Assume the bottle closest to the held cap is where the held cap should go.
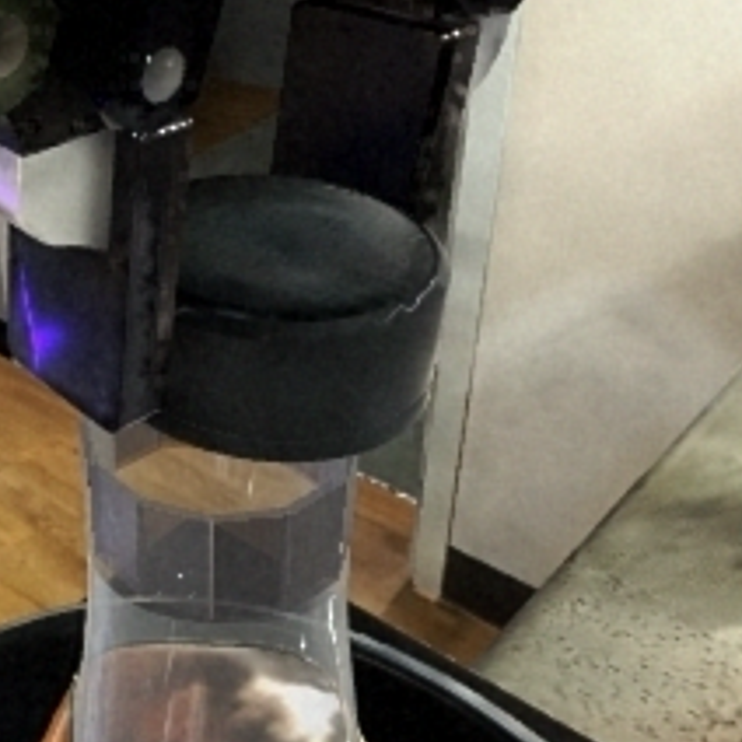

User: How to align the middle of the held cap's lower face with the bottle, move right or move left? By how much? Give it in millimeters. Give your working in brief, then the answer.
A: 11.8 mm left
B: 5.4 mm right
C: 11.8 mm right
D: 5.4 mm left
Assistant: Bottom at (257, 367), bottle at (212, 430)
Gap along the axis ≈ 6.0 mm
Pushed straight on, it lands at (256, 404)
Its miss has a component of 43.6 px right
Scale that way ≈ 8.04 px/mm
Offset = 43.6 / 8.04 = 5.4 mm
So: D
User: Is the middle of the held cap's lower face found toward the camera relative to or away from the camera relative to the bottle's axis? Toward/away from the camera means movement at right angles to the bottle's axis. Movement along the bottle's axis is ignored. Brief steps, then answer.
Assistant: Bottom at (257, 367), bottle at (212, 430)
Gap along the axis ≈ 6.0 mm
Pushed straight on, it lands at (256, 404)
Its miss has a component of 27.9 px away from the camera
Scale that way ≈ 4.61 px/mm
Offset = 27.9 / 4.61 = 6.1 mm
So: away
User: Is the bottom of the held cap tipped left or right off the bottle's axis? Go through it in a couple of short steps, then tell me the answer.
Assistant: Bottom at (257, 367)
10 mm back along its center line: (264, 302)
If it were straight, that would be at (259, 301)
The difference has a component of 4.9 px right
At about 8.49 px/mm, that's 4.9 / 8.49 = 0.6 mm
Its top leans asin(0.6 / 10) = 3° that way, so its bottom points left
So: left
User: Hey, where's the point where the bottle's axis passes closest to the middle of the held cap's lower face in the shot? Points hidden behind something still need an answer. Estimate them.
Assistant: (212, 392)
